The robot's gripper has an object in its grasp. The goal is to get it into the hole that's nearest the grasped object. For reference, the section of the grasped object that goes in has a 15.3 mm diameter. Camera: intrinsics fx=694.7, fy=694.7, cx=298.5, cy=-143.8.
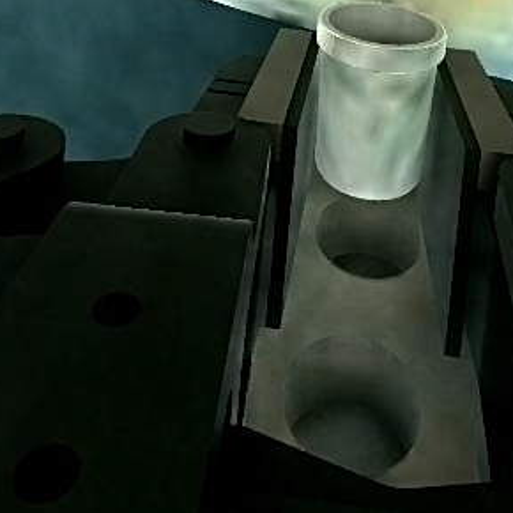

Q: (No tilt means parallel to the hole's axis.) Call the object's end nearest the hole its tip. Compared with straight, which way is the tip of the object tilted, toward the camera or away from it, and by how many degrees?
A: Toward the camera, 7°

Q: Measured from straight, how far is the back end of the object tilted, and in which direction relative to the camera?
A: 7°, away from the camera

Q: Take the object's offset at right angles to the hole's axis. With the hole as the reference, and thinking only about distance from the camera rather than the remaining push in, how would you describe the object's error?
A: Further from the camera than the target

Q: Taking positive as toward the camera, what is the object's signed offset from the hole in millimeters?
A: -8.9 mm

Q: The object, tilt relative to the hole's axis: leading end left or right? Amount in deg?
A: 1 deg left
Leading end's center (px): (366, 173)
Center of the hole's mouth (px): (351, 398)
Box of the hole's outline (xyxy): [282, 335, 421, 475]
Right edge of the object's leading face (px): (419, 181)
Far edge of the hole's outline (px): (356, 335)
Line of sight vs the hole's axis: 38 deg
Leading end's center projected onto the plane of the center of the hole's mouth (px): (352, 338)
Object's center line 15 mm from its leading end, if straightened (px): (375, 76)
